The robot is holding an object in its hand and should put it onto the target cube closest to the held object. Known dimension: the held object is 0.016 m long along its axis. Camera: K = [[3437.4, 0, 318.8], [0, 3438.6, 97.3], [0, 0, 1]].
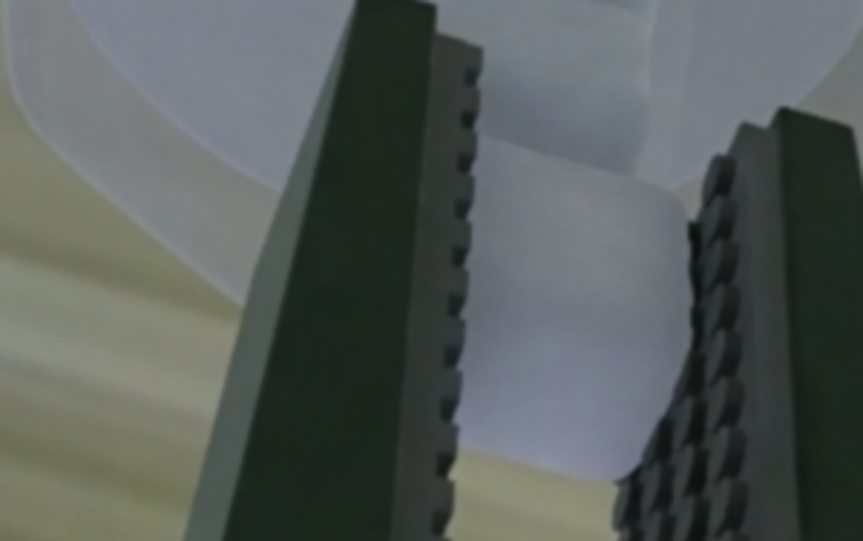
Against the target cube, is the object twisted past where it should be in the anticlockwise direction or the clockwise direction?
clockwise
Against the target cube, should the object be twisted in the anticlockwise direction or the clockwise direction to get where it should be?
anticlockwise
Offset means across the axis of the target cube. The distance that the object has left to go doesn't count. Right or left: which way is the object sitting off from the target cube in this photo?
right
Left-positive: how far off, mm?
-2.4 mm
